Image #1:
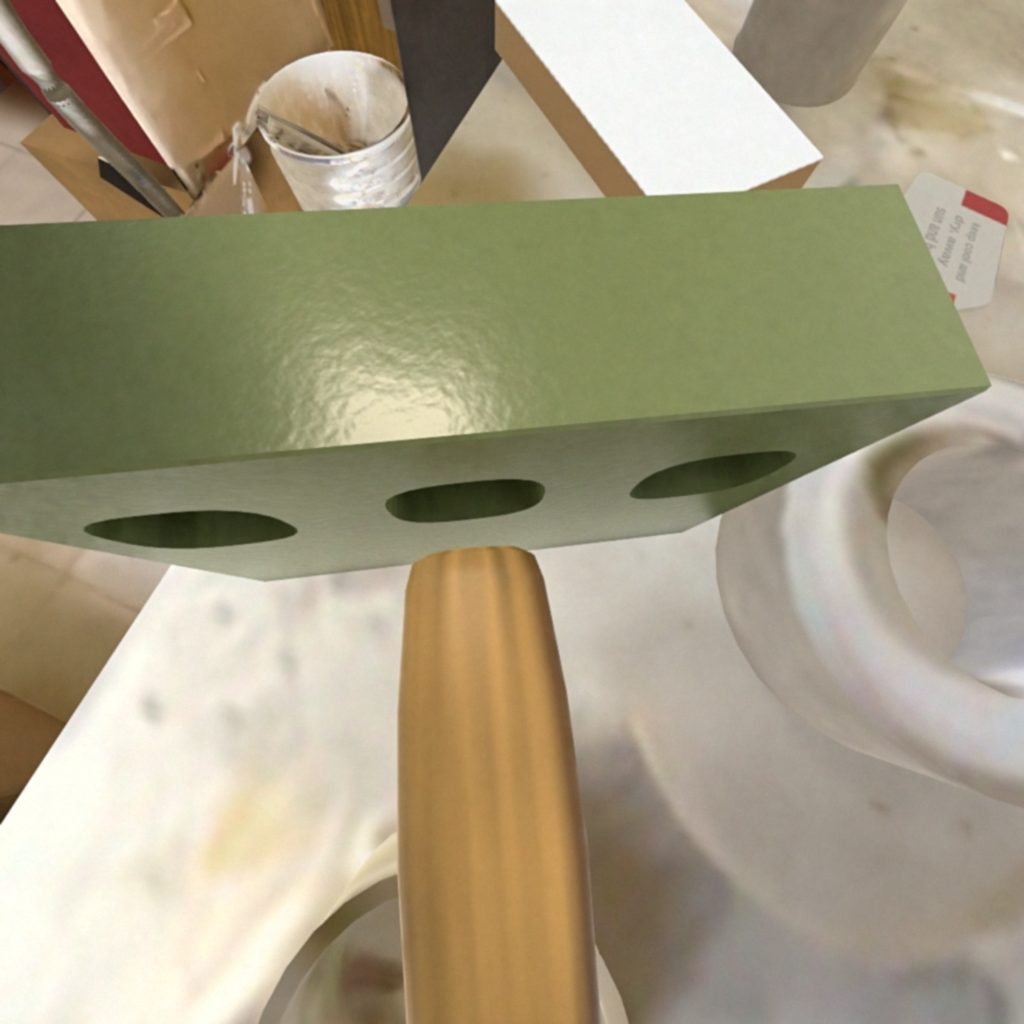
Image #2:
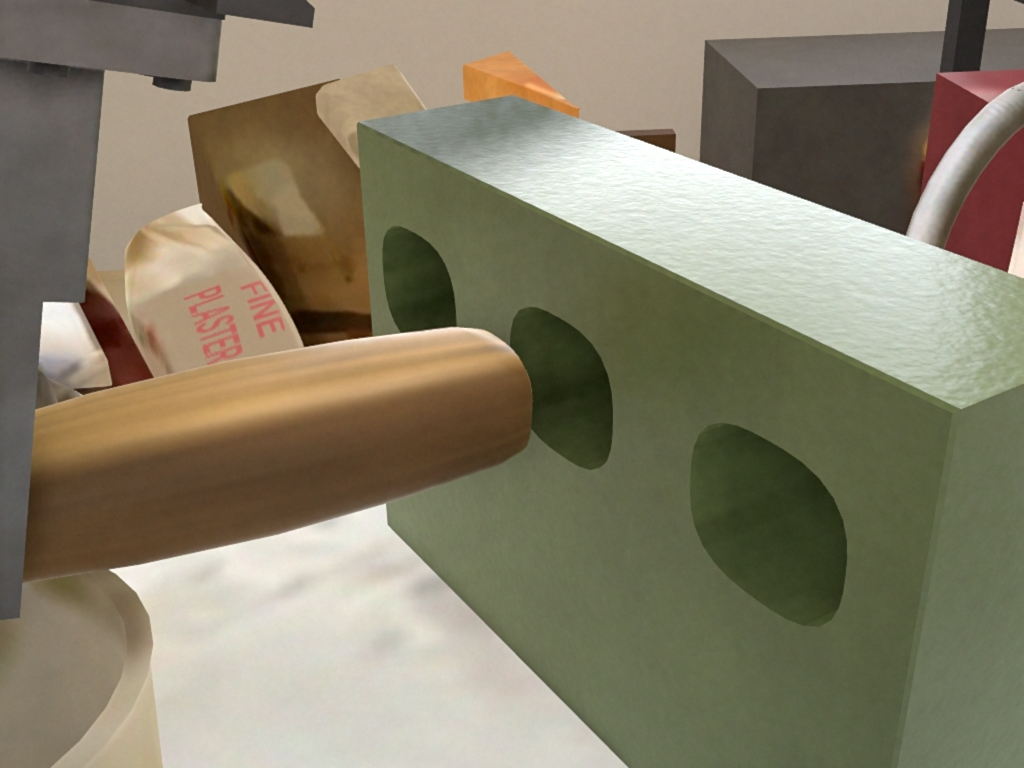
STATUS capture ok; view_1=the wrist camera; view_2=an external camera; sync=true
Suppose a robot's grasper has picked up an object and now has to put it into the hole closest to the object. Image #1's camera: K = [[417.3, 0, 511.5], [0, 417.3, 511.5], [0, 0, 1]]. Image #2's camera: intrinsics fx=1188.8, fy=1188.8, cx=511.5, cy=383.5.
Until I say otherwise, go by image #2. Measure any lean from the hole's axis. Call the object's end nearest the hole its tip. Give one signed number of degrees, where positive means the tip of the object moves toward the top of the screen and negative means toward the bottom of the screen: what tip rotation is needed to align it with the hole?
4
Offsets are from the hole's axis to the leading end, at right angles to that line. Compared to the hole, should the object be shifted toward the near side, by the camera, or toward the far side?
Toward the far side, 2.0 mm.
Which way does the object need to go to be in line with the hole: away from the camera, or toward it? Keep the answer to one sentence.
It needs to go away from the camera.
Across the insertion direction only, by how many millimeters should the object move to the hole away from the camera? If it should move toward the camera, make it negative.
+2.0 mm
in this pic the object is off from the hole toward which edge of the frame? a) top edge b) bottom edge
a
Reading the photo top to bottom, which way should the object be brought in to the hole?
Toward the bottom
